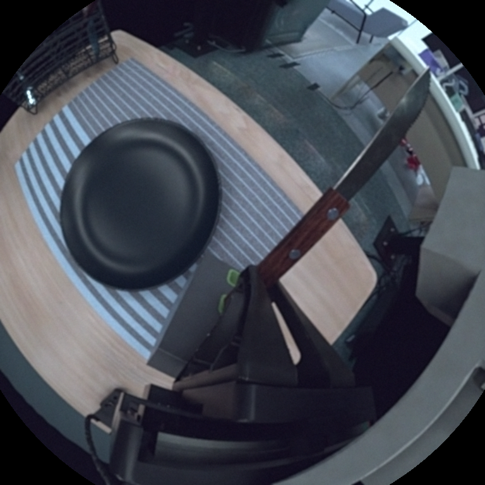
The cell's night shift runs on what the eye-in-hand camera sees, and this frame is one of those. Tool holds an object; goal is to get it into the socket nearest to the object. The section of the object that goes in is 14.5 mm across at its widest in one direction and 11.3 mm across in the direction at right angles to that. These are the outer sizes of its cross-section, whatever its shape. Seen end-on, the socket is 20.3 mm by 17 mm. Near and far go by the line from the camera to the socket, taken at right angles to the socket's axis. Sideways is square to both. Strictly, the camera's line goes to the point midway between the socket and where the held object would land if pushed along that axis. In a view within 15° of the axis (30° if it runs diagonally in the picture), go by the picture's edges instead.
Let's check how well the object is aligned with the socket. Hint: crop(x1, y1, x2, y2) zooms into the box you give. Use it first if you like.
crop(180, 250, 290, 360)
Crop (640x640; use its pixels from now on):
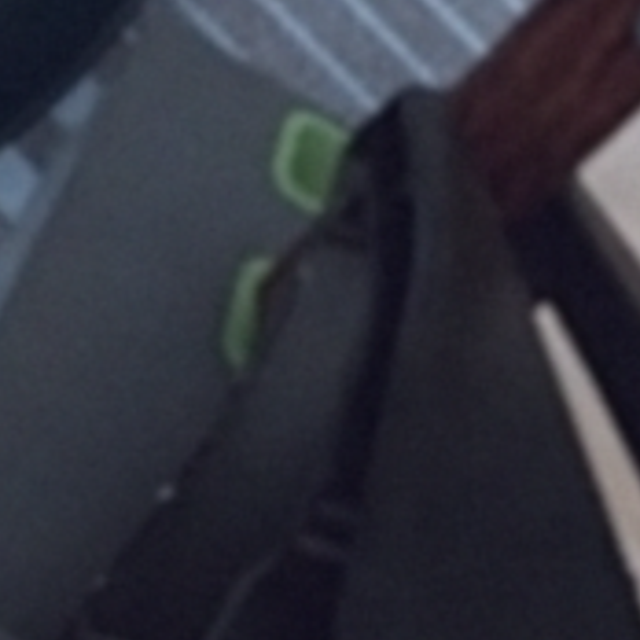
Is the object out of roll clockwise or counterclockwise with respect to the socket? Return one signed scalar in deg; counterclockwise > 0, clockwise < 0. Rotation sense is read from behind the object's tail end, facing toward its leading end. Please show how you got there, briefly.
Across its leading end, its midline runs from [248, 314] to [349, 346]
Matched to the socket, that would run from [250, 303] to [348, 356]
So it's rolled about 13° counterclockwise
Final answer: 13
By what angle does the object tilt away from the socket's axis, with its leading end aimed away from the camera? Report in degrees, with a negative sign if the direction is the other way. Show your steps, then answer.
Leading end at [300, 331]
50 mm back along its center line: [568, 77]
If it were straight, that would be at [566, 52]
The difference has a component of 15.7 px toward the camera
At about 4.28 px/mm, that's 15.7 / 4.28 = 3.7 mm
Its tail end leans asin(3.7 / 50) = 4° that way, so its leading end points away from the camera
Final answer: 4
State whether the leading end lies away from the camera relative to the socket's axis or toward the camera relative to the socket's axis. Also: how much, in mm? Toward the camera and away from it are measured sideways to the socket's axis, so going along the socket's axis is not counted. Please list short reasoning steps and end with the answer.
Leading end at [300, 331], socket at [315, 345]
Gap along the axis ≈ 6.5 mm
Pushed straight in, it lands at [273, 357]
Its miss has a component of 38.7 px toward the camera
Scale that way ≈ 5.45 px/mm
Offset = 38.7 / 5.45 = 7.1 mm
Final answer: 7.1 mm toward
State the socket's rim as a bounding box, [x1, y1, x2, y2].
[234, 264, 387, 429]
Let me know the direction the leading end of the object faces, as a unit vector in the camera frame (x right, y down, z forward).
[-0.54, 0.67, 0.52]
